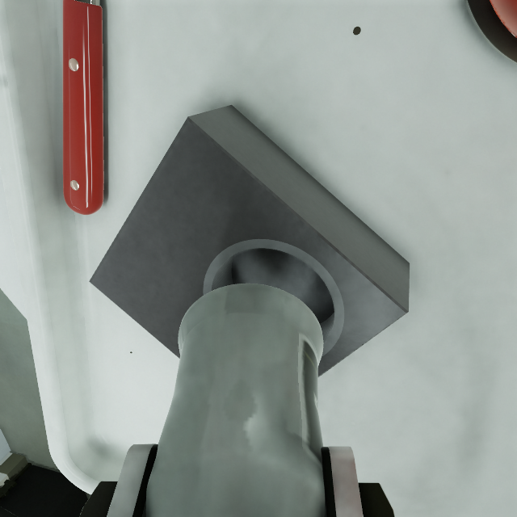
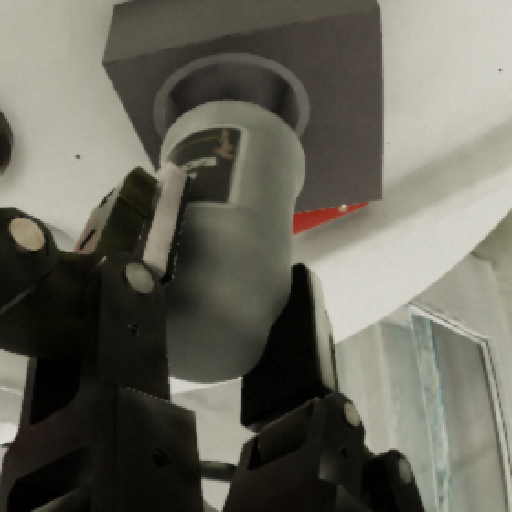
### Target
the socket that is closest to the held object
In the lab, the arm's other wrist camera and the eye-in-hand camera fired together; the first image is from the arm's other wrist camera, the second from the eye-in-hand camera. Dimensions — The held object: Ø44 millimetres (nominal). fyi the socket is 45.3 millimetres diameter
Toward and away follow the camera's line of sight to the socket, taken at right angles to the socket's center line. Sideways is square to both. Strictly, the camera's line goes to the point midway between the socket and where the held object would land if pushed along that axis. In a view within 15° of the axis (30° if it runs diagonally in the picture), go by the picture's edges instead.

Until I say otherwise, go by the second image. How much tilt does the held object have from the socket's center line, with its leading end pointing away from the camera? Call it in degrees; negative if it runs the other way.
15
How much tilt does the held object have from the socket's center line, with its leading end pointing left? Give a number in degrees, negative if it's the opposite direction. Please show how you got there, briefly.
Leading end at [232, 163]
50 mm back along its center line: [209, 281]
If it were straight, that would be at [240, 313]
The difference has a component of 28.7 px left
At about 4.15 px/mm, that's 28.7 / 4.15 = 6.9 mm
Its tail end leans asin(6.9 / 50) = 8° that way, so its leading end points right
Answer: -8
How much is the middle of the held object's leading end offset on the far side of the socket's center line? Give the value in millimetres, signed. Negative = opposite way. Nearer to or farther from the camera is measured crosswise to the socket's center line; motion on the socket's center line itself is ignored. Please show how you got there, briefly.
The second image: leading end at [232, 163], socket at [231, 116]
The first image: leading end at [250, 339], socket at [270, 307]
Let g be the gap along the axis, d the offset away from the second image's camera, and s the offset to the right in the second image
s ≈ -0.6 mm
In the second image it looks 14.3 mm out along the axis: 0.68 g + 0.73 d = 14.3
In the first image it looks 11.7 mm out along the axis: 0.6 g - 0.31 d + 0.74 s = 11.7
Solving: g = 20.5 mm, d = 0.5 mm
Answer: 0.5
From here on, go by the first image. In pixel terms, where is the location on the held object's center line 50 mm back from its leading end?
[236, 507]
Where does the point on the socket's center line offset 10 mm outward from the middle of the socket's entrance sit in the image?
[261, 322]
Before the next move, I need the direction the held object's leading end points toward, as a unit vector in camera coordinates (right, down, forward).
[0.04, -0.53, 0.85]
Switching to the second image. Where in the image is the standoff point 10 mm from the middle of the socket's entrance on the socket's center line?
[233, 137]
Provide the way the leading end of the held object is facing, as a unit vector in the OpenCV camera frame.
[0.21, -0.63, 0.75]
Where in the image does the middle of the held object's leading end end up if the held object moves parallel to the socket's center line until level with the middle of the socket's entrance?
[229, 117]
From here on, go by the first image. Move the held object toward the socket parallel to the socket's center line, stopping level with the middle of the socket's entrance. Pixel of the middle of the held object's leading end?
[270, 305]
